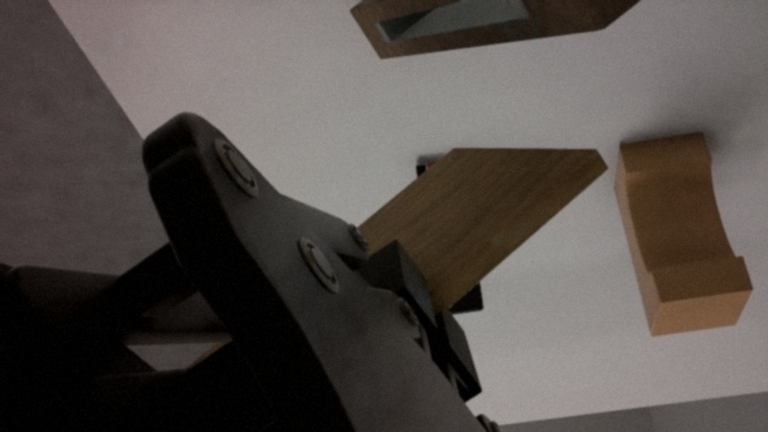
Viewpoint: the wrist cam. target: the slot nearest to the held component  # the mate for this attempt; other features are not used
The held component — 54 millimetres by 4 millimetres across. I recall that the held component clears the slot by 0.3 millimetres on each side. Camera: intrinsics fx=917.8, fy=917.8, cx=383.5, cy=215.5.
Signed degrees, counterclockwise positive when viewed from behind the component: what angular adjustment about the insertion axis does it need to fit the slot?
-3
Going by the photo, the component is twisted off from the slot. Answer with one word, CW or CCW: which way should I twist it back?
CW
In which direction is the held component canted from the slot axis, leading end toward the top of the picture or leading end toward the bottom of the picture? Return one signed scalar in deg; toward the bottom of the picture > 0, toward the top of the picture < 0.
-1
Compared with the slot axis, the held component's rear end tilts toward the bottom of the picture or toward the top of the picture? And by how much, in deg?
1° down
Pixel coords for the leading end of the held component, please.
(520, 156)
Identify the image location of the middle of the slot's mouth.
(438, 20)
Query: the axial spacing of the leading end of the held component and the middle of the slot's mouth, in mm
2.5
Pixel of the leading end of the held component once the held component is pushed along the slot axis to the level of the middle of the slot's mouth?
(530, 147)
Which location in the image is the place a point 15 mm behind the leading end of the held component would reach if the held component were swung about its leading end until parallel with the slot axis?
(458, 206)
